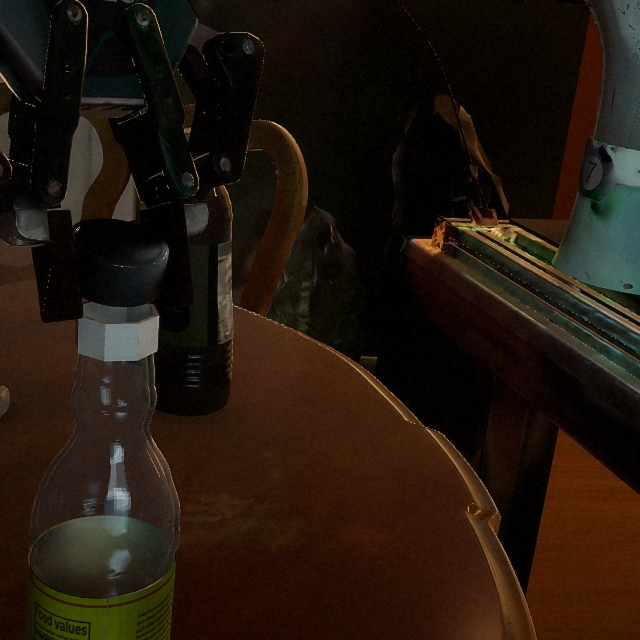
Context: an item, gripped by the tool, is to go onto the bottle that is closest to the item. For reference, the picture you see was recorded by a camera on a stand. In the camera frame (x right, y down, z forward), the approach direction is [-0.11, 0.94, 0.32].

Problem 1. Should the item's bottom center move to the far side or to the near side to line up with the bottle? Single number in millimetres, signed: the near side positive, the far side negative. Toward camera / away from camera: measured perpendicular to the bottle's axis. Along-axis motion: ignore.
7.8

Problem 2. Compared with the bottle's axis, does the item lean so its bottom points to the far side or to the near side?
Far side

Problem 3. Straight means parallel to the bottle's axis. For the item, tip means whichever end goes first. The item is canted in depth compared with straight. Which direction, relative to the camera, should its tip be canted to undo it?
Toward the camera

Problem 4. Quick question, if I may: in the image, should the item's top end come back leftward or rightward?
It should come back 6.3° leftward.

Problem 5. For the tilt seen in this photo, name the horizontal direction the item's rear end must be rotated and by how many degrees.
Left, 6.3°

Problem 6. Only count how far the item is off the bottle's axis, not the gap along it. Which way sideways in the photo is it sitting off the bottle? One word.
left

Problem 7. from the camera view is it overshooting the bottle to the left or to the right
to the left

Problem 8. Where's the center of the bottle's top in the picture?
(117, 310)

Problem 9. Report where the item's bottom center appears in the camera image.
(112, 282)

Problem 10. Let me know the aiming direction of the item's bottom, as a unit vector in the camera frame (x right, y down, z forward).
[-0.25, 0.84, 0.48]

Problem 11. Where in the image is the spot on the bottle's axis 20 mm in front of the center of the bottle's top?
(120, 255)

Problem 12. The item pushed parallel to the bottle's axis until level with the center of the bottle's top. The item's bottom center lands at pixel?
(111, 302)

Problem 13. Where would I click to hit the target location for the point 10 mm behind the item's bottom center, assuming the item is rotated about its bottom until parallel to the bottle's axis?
(113, 256)
